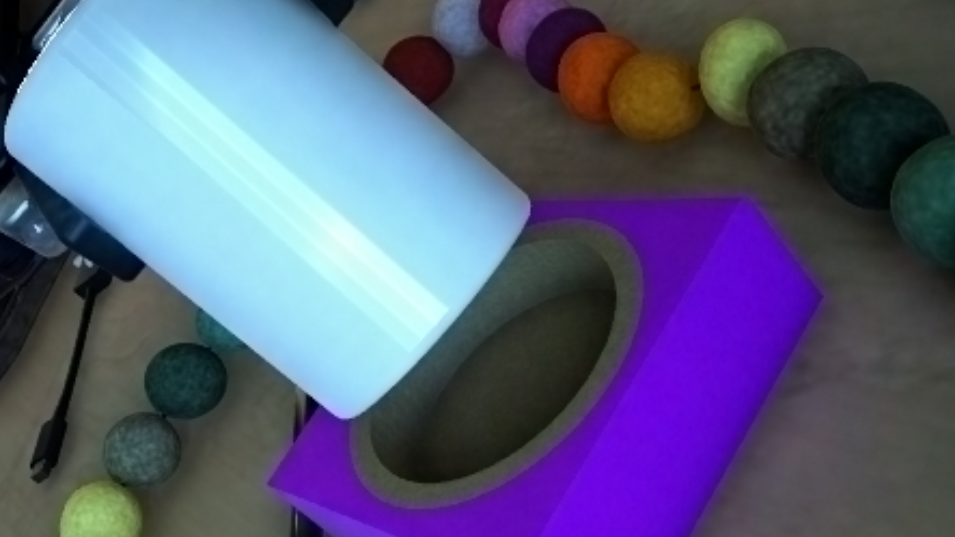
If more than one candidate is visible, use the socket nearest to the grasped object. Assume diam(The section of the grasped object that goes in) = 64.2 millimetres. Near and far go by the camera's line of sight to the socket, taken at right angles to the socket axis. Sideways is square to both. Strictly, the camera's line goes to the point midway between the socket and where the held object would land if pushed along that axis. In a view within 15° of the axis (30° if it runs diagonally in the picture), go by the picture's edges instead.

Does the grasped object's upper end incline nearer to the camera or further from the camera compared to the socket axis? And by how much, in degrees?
24° further
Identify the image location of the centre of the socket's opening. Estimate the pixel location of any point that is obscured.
(485, 355)
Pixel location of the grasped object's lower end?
(437, 312)
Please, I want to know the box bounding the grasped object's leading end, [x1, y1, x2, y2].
[345, 204, 534, 422]
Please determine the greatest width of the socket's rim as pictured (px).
303
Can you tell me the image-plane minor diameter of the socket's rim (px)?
168
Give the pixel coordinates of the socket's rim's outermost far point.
(431, 302)
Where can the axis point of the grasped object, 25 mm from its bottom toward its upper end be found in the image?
(351, 238)
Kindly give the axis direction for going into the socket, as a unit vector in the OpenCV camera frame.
[0.65, 0.59, 0.47]
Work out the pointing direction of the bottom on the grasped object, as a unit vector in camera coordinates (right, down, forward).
[0.76, 0.64, 0.08]
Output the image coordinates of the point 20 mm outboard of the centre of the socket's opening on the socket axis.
(430, 301)
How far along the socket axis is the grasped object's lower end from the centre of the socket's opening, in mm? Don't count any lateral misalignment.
16.2 mm
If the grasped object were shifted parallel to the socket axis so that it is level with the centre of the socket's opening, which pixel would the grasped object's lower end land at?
(481, 356)
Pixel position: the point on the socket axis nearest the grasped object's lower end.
(441, 312)
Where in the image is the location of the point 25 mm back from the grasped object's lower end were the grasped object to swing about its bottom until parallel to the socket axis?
(364, 240)
